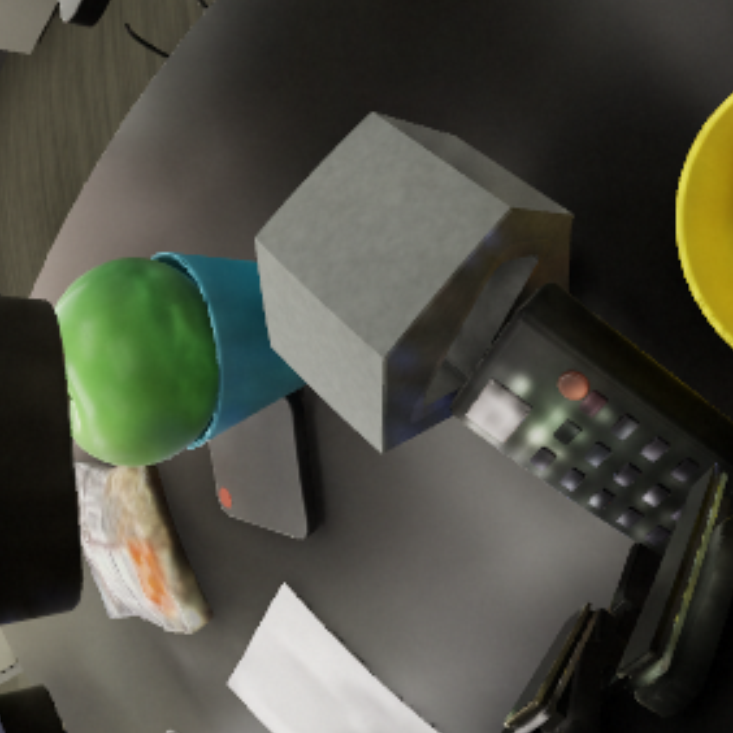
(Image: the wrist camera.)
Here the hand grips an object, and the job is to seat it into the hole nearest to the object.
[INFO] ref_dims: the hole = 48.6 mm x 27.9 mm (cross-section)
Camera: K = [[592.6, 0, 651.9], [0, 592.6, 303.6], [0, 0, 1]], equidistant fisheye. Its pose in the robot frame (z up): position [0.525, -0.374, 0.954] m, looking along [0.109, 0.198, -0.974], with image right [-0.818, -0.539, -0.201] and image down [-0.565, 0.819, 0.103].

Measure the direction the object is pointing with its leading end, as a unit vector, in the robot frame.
[0.97, -0.11, 0.21]
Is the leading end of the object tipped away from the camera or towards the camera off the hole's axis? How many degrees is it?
Towards, 14 degrees
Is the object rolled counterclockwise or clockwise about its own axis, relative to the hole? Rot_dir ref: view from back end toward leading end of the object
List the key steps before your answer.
Across its leading end, its midline runs from (461, 391) to (533, 290)
Matched to the hole, that would run from (455, 398) to (538, 285)
So it's rolled about 13° counterclockwise
Final answer: Counterclockwise
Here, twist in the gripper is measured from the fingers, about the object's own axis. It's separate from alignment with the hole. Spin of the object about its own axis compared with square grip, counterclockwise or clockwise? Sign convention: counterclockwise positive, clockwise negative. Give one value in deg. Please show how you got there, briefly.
Across its leading end, its midline runs from (461, 391) to (533, 290)
Square in the fingers, that would run from (455, 398) to (538, 285)
So it's rolled about 13° counterclockwise
Final answer: +13
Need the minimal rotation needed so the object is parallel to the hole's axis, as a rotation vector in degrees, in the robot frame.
[0, 12, 6]
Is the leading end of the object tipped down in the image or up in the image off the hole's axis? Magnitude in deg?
Up, 1 degree
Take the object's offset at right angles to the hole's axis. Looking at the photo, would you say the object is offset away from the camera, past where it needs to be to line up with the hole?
Yes
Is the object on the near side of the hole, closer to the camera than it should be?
No
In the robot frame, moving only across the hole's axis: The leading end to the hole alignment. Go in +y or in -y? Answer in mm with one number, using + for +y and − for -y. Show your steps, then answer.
Move down in the image ≈ -0.7 mm, along [0.00, 0.92, 0.40]
Move away from the camera ≈ -7.2 mm, along [0.00, 0.40, -0.92]
y: -0.7 × 0.92 + -7.2 × 0.4 = -3.5 mm
Final answer: -3.5
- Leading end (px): (494, 344)
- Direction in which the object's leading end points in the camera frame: [-0.78, -0.62, -0.12]
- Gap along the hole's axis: 3.7 mm
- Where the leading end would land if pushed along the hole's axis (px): (484, 337)
